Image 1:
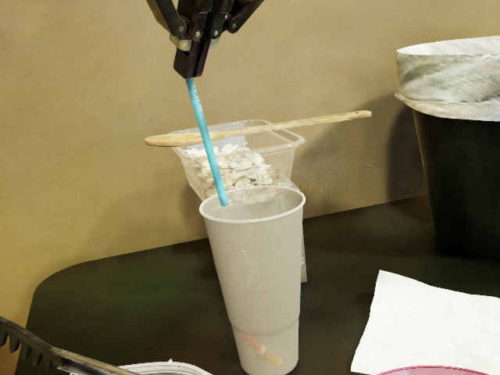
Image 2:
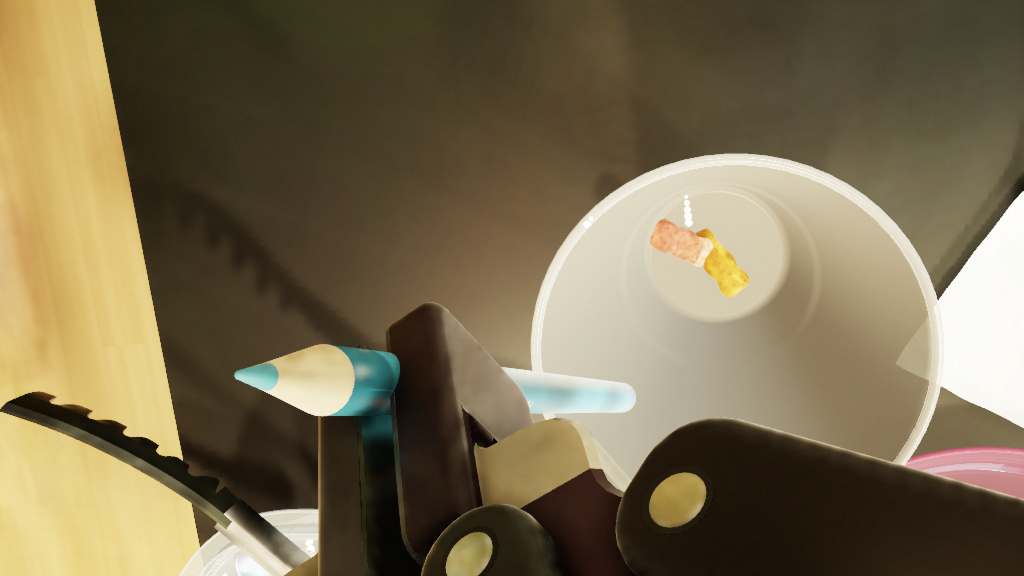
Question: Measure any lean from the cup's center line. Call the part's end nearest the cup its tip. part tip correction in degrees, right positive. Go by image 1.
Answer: -9
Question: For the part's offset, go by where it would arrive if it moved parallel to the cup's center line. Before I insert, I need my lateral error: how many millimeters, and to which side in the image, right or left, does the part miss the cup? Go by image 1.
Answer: 24.8 mm, left
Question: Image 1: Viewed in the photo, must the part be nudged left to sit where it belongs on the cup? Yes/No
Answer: No
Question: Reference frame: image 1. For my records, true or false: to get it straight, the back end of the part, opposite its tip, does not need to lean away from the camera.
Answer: True
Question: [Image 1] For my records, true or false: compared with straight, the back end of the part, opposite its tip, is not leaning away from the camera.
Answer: False
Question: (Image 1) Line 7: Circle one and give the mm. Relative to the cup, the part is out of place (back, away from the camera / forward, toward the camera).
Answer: Forward, toward the camera, 12.9 mm
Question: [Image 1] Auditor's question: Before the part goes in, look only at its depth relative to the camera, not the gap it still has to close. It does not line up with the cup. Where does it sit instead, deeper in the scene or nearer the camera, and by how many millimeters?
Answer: Nearer the camera, 12.9 mm
